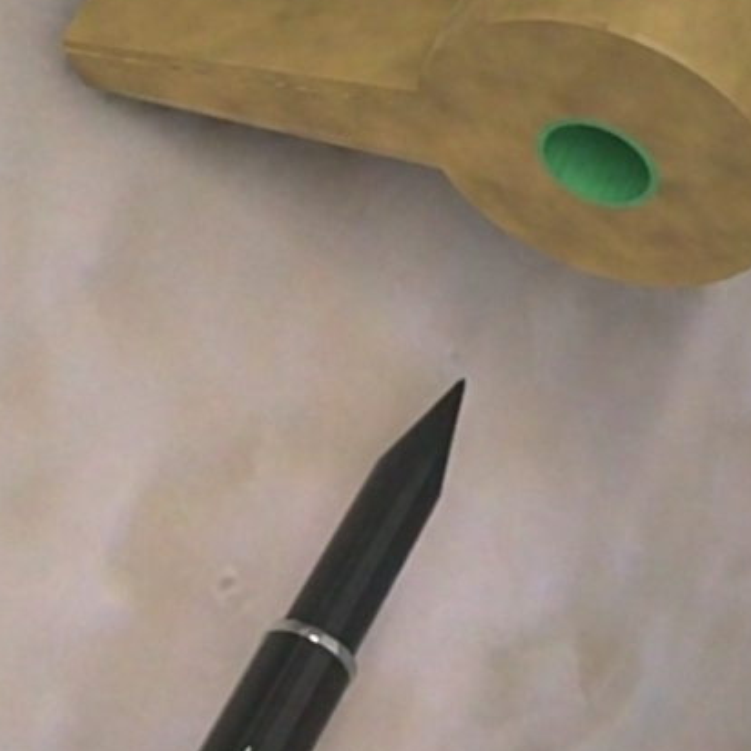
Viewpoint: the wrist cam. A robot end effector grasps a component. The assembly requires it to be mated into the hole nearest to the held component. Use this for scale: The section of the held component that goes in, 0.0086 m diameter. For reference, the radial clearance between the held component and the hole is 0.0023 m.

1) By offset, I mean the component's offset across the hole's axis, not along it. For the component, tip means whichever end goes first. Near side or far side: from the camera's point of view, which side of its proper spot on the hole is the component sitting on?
Far side
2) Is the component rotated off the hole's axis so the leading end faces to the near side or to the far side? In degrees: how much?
8.6° to the far side
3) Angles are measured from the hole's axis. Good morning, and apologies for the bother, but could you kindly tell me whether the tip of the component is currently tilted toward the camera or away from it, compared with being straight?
Away
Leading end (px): (464, 378)
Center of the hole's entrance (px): (596, 163)
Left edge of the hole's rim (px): (544, 139)
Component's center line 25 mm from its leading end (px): (372, 542)
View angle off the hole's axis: 55.8°
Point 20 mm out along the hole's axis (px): (528, 302)
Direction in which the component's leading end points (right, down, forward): [0.45, -0.79, 0.42]
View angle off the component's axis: 54.7°
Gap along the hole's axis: 28.1 mm
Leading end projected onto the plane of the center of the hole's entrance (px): (558, 188)
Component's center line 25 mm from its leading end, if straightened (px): (374, 559)
